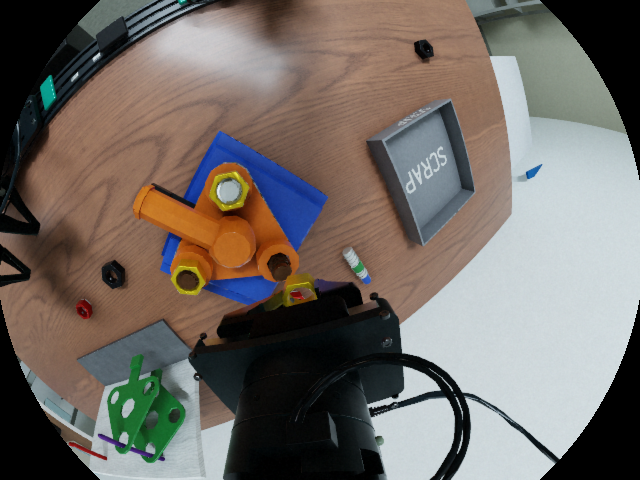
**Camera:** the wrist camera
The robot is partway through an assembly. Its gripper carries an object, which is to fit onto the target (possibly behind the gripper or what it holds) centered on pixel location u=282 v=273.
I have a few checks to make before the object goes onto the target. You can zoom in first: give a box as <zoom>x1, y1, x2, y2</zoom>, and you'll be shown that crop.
<zoom>230, 240, 330, 340</zoom>
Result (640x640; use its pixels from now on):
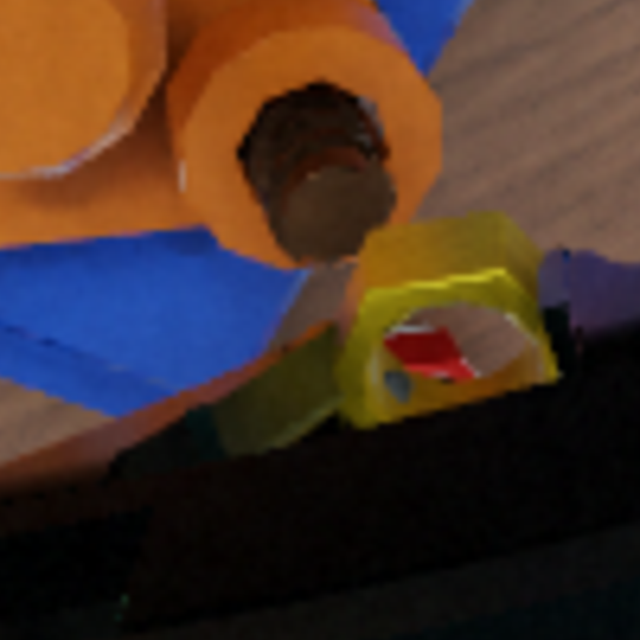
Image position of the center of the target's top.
(337, 216)
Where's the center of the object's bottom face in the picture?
(455, 312)
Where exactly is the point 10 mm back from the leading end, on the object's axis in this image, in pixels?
(456, 353)
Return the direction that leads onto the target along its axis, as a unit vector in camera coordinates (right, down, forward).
[-0.36, -0.34, 0.87]
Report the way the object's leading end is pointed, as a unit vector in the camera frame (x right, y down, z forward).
[-0.09, -0.34, 0.94]
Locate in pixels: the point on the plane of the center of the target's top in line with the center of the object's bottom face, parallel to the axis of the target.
(403, 219)
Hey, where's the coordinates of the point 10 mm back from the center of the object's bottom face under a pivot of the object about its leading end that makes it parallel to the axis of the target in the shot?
(478, 352)
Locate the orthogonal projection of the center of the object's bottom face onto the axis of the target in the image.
(381, 310)
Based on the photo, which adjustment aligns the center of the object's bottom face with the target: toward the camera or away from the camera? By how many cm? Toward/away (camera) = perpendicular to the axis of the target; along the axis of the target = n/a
Toward, 0.6 cm
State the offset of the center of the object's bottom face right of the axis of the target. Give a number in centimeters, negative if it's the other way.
0.9
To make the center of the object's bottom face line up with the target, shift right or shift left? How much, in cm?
Left, 0.9 cm
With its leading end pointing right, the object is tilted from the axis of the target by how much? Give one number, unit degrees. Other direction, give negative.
14.7
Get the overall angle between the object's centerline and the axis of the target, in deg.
16.2°
